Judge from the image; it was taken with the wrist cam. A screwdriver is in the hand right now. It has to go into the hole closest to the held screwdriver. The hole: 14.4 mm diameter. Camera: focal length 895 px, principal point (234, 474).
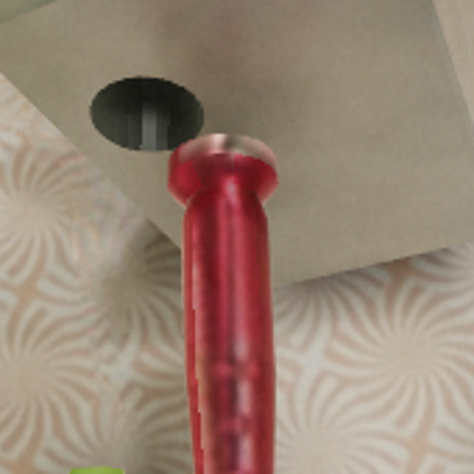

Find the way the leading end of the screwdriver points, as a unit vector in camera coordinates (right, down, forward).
[-0.04, -0.97, 0.23]

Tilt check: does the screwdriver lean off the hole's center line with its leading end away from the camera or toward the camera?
toward

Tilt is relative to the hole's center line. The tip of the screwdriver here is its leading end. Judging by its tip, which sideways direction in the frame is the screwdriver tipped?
Left

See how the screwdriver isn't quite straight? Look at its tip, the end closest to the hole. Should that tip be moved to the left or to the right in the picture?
Right

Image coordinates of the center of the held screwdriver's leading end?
(221, 159)

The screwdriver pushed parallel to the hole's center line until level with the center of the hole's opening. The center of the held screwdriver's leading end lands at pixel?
(221, 103)

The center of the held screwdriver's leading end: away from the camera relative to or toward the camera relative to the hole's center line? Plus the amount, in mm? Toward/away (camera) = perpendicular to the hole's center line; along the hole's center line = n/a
toward, 2.9 mm

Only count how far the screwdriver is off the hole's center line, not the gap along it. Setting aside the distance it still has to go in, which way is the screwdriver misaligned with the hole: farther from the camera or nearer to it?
Nearer

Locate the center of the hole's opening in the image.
(147, 116)

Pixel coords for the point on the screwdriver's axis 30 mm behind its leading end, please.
(231, 393)
